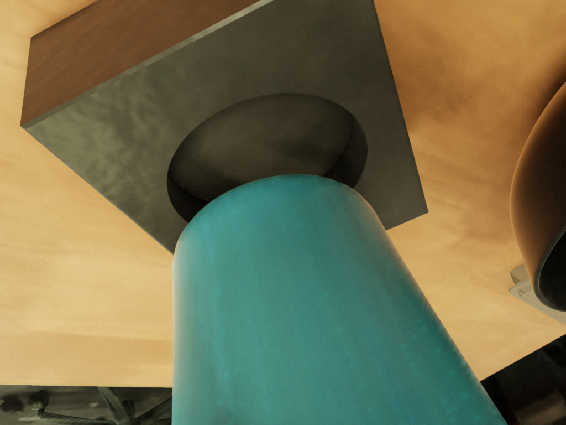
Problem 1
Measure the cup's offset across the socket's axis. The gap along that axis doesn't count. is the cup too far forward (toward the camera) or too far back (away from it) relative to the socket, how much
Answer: too far back, 3.9 mm
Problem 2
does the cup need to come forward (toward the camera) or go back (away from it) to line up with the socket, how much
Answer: forward, 3.9 mm
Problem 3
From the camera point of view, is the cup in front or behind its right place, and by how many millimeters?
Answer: Behind, 3.9 mm
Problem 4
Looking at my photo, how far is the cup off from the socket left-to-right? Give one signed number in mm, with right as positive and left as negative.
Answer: -4.5 mm
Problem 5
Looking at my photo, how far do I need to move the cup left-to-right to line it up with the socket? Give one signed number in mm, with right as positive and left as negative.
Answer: +4.5 mm
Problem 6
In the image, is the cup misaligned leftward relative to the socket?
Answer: Yes
